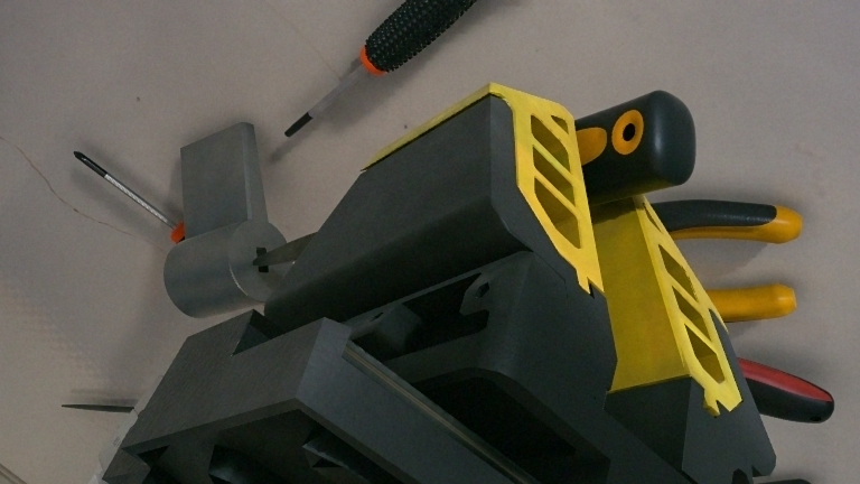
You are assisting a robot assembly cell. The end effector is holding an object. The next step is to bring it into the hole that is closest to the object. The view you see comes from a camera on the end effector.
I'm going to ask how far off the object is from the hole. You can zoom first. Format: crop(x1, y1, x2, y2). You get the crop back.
crop(220, 200, 340, 320)
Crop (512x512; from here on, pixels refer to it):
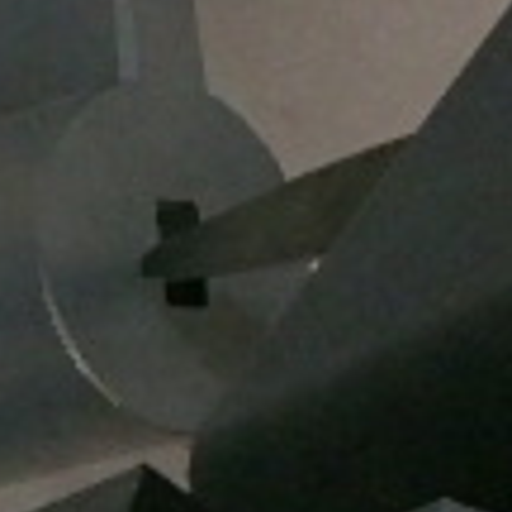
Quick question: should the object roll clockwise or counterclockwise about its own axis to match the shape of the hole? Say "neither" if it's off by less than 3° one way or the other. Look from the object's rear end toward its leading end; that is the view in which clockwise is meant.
counterclockwise
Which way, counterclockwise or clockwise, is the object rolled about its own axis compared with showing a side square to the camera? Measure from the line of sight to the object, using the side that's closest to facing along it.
clockwise
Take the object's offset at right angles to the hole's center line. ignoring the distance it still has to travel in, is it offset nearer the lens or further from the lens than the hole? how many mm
nearer the lens, 5 mm
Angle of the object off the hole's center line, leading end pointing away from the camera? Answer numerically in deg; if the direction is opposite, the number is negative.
15
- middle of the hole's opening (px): (182, 253)
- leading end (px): (145, 267)
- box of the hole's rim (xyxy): [154, 197, 209, 309]
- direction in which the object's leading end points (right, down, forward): [-0.64, 0.16, 0.75]
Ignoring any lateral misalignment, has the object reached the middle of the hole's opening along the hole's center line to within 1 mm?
yes
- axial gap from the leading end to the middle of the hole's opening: 0 mm
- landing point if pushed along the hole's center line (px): (143, 267)
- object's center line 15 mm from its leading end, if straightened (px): (274, 229)
